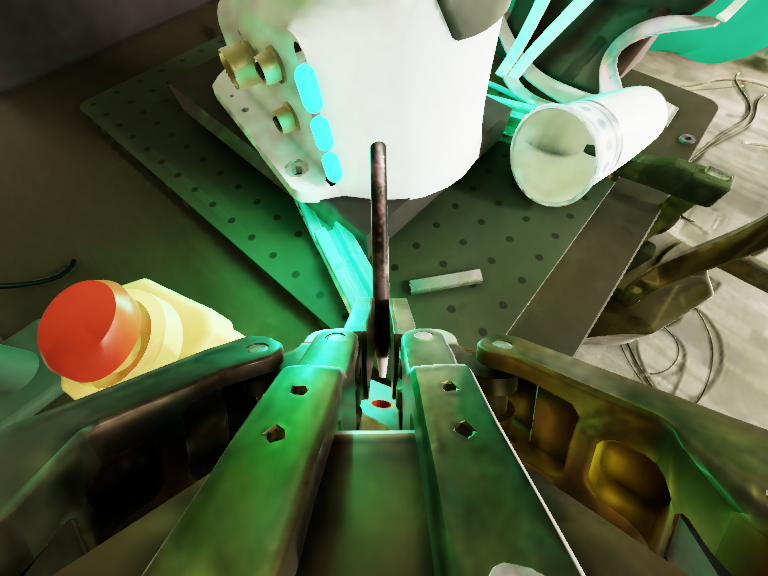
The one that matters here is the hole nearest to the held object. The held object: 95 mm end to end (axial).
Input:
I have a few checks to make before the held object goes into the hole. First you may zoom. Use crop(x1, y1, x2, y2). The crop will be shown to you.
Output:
crop(320, 300, 450, 430)
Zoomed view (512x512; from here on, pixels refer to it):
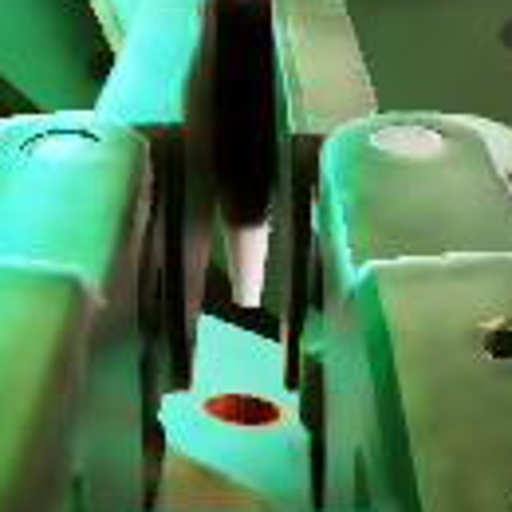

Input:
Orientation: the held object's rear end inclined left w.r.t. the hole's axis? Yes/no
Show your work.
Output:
Leading end at (246, 305)
20 mm back along its center line: (242, 111)
If it were straight, that would be at (253, 111)
The difference has a component of 10.8 px left
At about 9.7 px/mm, that's 10.8 / 9.7 = 1.1 mm
Its rear end leans asin(1.1 / 20) = 3° that way, so its leading end points right
So: Yes

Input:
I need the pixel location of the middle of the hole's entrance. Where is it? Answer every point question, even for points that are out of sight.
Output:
(242, 409)

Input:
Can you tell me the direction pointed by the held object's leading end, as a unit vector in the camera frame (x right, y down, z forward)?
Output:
[0.02, 1.00, -0.01]

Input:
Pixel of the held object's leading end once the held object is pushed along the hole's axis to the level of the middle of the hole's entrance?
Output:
(243, 409)
